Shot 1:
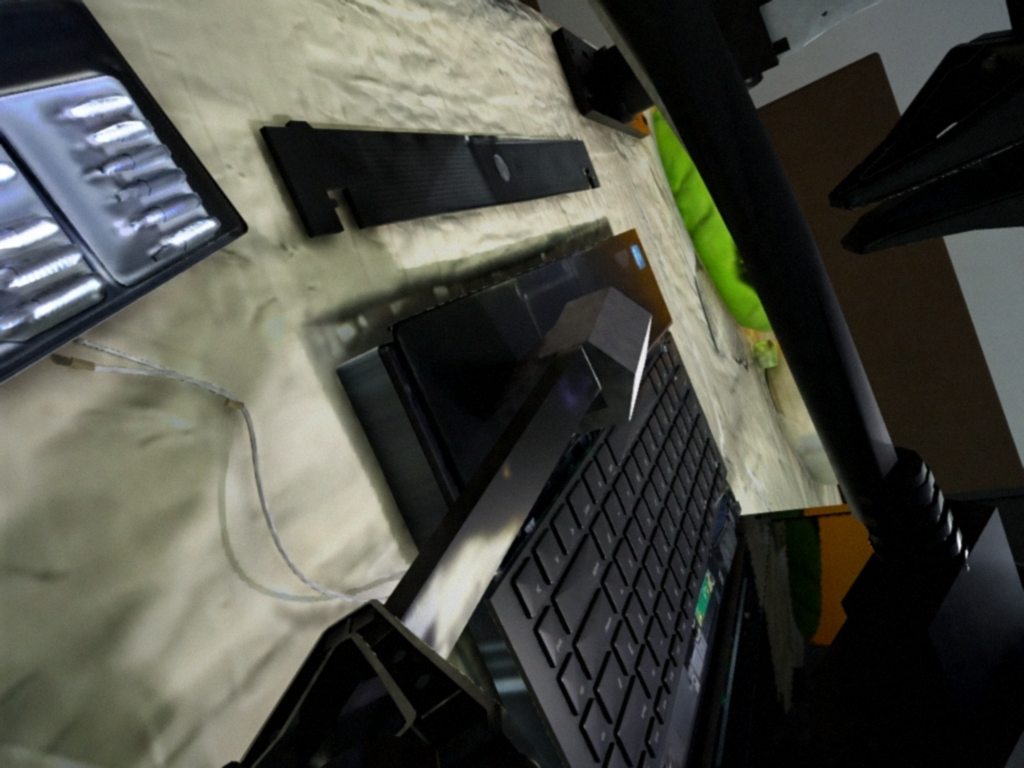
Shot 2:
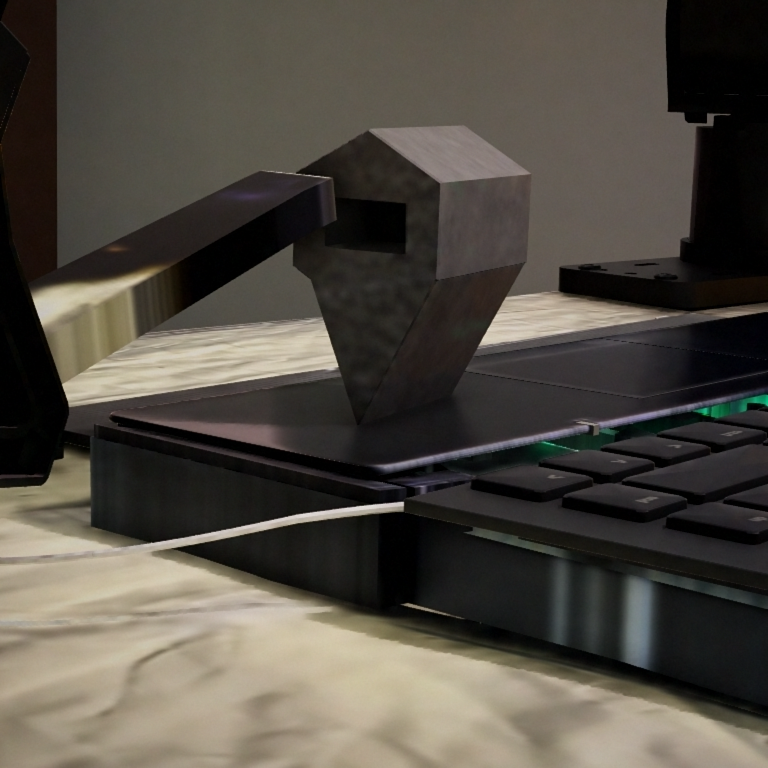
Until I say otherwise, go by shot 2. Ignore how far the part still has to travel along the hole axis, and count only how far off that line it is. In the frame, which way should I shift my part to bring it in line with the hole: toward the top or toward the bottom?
bottom
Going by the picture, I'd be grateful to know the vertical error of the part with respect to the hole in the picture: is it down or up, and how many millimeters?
Up, 7.5 mm
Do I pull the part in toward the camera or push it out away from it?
Pull it in toward the camera, 9.7 mm.
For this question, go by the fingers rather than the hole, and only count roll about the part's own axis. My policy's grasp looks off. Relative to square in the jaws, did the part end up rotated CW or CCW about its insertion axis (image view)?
CW
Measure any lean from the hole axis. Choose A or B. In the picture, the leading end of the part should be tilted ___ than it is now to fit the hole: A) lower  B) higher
A
